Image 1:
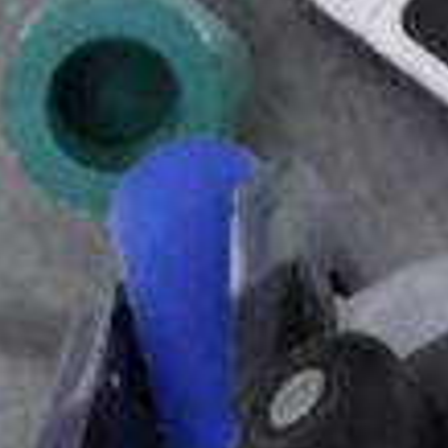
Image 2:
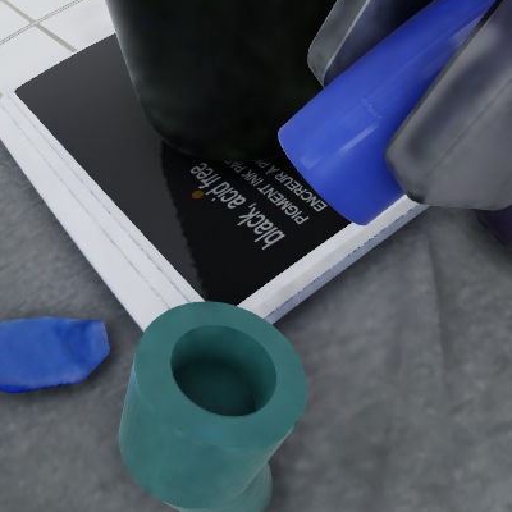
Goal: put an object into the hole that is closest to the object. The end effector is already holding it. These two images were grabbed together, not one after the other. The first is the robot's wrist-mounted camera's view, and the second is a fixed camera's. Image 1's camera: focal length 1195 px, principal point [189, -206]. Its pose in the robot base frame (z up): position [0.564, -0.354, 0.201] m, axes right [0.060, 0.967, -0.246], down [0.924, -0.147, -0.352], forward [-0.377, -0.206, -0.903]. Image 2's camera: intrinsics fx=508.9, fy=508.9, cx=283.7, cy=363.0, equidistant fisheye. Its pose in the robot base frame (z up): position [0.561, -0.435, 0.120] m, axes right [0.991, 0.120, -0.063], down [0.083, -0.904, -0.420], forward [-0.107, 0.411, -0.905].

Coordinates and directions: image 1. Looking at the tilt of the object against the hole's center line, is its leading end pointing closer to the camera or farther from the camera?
Closer
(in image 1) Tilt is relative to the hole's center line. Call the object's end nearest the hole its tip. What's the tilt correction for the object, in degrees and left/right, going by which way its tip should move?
9° right
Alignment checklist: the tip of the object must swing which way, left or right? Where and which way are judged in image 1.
right
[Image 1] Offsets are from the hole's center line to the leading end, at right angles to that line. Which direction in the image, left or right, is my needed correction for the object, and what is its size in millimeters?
Left, 8.1 mm
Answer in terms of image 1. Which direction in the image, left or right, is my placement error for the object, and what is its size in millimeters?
Right, 8.1 mm
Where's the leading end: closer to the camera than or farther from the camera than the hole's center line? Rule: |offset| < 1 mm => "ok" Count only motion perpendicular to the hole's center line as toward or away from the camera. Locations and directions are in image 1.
Farther
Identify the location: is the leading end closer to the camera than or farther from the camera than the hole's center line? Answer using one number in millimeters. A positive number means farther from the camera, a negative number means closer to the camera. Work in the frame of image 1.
1.7
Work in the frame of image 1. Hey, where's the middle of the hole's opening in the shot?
[113, 104]
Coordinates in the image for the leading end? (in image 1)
[188, 203]
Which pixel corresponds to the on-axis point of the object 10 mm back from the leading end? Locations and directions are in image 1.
[211, 273]
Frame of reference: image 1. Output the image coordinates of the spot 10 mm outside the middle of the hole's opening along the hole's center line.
[112, 126]
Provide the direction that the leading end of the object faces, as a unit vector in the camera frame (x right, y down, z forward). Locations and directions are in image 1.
[-0.22, -0.38, 0.90]
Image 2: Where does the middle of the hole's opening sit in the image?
[224, 368]
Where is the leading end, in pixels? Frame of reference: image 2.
[323, 176]
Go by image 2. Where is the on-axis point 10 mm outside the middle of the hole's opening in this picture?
[243, 330]
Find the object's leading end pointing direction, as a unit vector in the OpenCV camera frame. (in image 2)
[-0.70, 0.51, 0.50]
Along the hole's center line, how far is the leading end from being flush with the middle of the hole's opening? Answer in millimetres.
34.3 mm
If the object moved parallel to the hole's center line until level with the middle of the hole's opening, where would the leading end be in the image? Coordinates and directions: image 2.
[242, 336]
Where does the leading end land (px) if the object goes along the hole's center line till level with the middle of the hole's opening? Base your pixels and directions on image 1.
[174, 112]
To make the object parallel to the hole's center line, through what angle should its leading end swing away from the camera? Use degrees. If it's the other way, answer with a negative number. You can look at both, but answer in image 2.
13
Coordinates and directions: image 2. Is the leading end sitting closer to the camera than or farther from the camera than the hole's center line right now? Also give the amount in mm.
8.2 mm farther
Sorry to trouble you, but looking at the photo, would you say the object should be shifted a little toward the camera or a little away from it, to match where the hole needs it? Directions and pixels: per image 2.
toward
